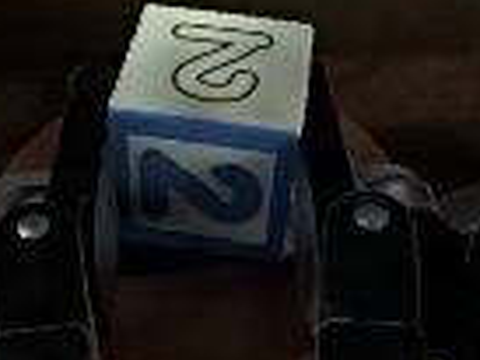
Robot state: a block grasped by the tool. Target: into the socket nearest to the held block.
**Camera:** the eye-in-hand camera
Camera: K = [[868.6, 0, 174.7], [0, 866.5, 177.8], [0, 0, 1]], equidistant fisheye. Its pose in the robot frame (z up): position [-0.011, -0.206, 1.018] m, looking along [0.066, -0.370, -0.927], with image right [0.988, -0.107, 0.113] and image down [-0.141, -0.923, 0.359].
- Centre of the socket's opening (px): (195, 201)
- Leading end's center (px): (209, 190)
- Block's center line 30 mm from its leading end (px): (216, 62)
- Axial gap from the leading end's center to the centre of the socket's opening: 2.7 mm
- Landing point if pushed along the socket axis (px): (210, 201)
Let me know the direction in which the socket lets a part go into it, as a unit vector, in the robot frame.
[0.00, -0.93, -0.36]
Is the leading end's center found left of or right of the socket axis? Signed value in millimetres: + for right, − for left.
2.8
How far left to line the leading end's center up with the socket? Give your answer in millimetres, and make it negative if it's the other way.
2.8
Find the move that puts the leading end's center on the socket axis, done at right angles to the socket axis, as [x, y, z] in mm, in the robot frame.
[-2.8, 0.2, -0.5]
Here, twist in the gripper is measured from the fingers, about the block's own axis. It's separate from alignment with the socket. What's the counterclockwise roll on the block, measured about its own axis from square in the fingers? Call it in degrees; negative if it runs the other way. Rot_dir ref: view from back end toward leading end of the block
-10
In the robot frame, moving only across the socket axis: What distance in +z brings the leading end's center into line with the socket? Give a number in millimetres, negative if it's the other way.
-0.5
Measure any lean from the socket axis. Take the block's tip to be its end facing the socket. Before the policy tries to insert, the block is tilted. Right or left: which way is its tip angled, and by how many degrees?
Left, 4 degrees
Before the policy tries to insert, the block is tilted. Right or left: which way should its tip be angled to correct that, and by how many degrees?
Right, 4 degrees
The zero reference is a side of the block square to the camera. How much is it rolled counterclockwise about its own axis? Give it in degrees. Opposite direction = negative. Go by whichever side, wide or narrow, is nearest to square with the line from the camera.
-6
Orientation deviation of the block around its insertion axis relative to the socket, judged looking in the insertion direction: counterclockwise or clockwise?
clockwise
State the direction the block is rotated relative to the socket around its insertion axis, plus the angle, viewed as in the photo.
clockwise, 19°
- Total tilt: 4 degrees
